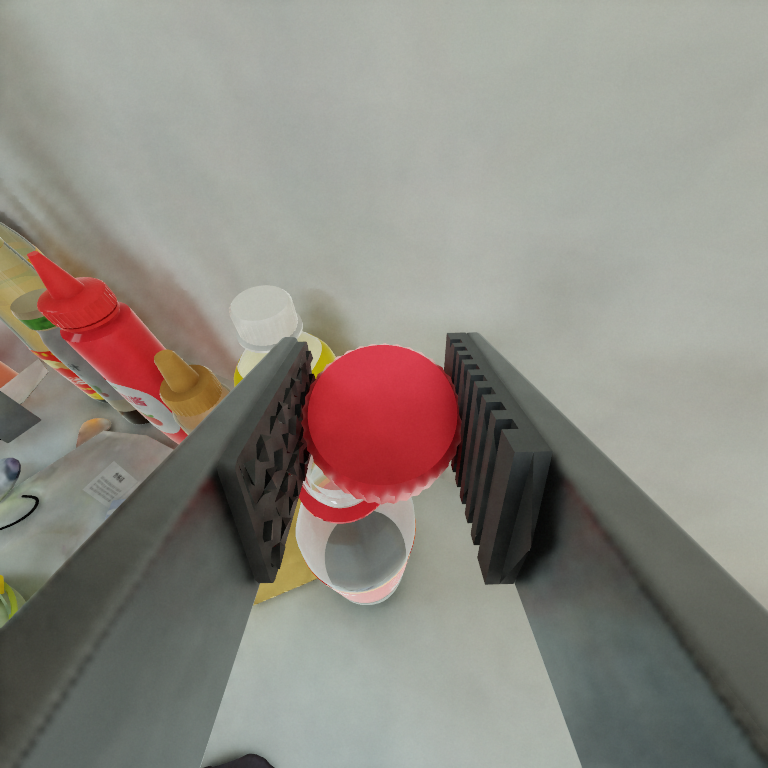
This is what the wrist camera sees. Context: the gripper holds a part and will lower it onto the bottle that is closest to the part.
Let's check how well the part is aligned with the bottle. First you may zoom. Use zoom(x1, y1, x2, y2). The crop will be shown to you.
zoom(310, 300, 600, 590)
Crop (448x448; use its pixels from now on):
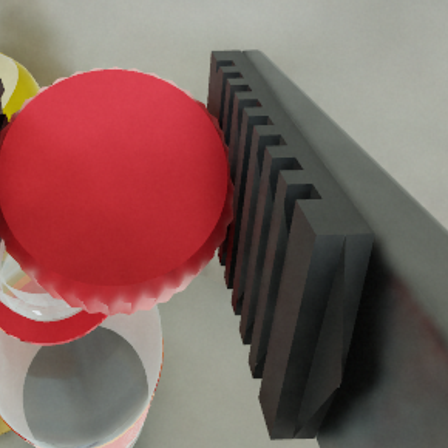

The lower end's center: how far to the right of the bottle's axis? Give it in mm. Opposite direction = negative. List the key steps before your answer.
Lower end at (113, 207), bottle at (43, 236)
Gap along the axis ≈ 22.8 mm
Pushed straight on, it lands at (114, 266)
Its miss has a component of 64.9 px to the right
Scale that way ≈ 5.33 px/mm
Offset = 64.9 / 5.33 = 12.2 mm
Answer: 12.2

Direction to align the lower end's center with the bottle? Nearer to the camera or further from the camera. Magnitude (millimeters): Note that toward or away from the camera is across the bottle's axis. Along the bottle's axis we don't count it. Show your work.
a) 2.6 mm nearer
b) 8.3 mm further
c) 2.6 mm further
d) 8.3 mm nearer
Lower end at (113, 207), bottle at (43, 236)
Gap along the axis ≈ 22.8 mm
Pushed straight on, it lands at (114, 266)
Its miss has a component of 41.6 px nearer to the camera
Scale that way ≈ 4.99 px/mm
Offset = 41.6 / 4.99 = 8.3 mm
Answer: b

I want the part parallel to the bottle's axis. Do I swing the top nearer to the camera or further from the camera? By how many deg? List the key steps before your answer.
Lower end at (113, 207)
10 mm back along its center line: (112, 184)
If it were straight, that would be at (113, 170)
The difference has a component of 12.8 px nearer to the camera
At about 6.61 px/mm, that's 12.8 / 6.61 = 1.9 mm
Its top leans asin(1.9 / 10) = 11° that way, so its lower end points further from the camera
Answer: 11° further
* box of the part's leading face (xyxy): [10, 116, 216, 316]
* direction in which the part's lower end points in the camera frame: [0.01, 0.44, 0.90]
